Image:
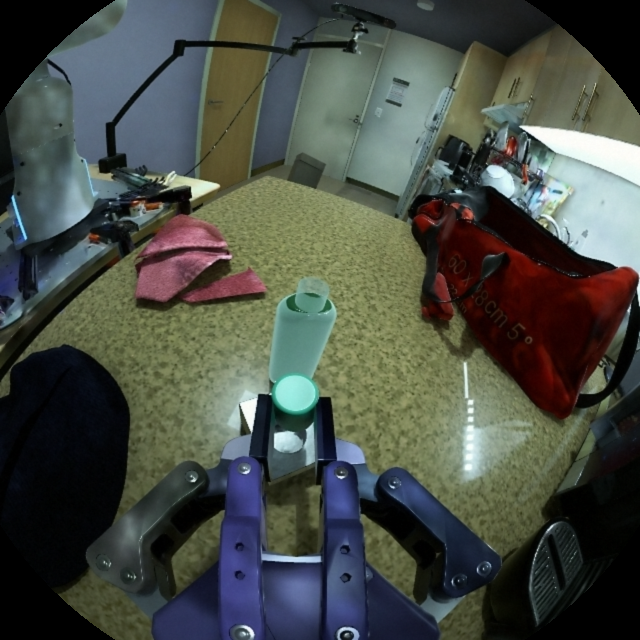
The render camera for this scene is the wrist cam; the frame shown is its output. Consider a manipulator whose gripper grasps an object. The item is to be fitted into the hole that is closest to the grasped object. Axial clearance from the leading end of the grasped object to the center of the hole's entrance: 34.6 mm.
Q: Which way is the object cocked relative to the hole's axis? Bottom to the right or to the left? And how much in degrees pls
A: right, 8 degrees
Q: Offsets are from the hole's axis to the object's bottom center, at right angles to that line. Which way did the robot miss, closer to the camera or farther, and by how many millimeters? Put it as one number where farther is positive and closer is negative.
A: +1.5 mm
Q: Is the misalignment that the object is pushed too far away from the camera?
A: Yes
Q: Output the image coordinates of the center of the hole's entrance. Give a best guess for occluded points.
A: (287, 434)
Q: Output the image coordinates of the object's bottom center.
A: (294, 413)
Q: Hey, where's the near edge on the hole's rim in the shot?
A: (280, 451)
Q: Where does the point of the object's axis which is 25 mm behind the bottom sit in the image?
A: (295, 392)
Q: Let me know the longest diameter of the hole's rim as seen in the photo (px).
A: 40 px
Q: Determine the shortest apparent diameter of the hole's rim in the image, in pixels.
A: 36 px
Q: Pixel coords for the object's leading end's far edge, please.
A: (301, 396)
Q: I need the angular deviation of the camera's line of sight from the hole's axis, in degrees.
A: 18 degrees
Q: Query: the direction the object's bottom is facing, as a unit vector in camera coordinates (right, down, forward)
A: [-0.08, 0.68, 0.73]
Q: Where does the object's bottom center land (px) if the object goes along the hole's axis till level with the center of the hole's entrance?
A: (287, 432)
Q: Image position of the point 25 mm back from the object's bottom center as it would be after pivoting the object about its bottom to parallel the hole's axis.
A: (302, 393)
